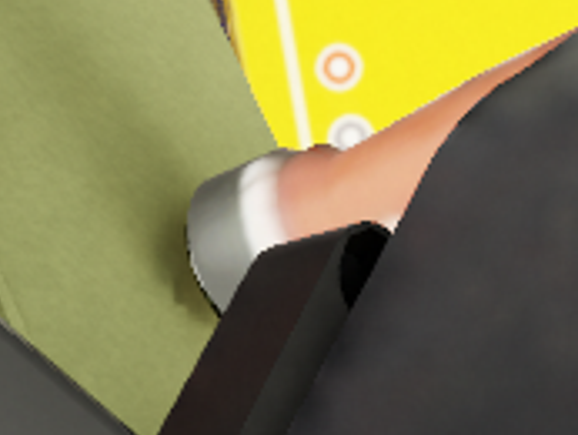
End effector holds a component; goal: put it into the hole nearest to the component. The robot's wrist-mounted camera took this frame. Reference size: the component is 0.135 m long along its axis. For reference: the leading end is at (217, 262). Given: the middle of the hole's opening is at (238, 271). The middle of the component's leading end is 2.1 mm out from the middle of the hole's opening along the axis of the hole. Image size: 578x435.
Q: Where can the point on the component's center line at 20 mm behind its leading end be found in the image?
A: (388, 192)
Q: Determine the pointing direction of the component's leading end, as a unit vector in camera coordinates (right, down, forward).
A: [-0.82, 0.39, 0.42]
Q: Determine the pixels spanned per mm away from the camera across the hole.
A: 5.3
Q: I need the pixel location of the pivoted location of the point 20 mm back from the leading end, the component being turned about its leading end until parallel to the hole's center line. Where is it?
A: (386, 169)
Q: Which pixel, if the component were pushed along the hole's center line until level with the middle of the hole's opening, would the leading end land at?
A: (200, 271)
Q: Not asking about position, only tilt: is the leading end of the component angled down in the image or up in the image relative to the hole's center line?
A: up
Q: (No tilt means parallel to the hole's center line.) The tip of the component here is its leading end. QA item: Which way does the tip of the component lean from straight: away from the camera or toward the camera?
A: The tip leans 5° away from the camera.
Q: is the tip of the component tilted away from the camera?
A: yes
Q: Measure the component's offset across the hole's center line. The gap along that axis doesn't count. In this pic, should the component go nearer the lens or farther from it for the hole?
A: Farther
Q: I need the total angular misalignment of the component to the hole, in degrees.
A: 7°
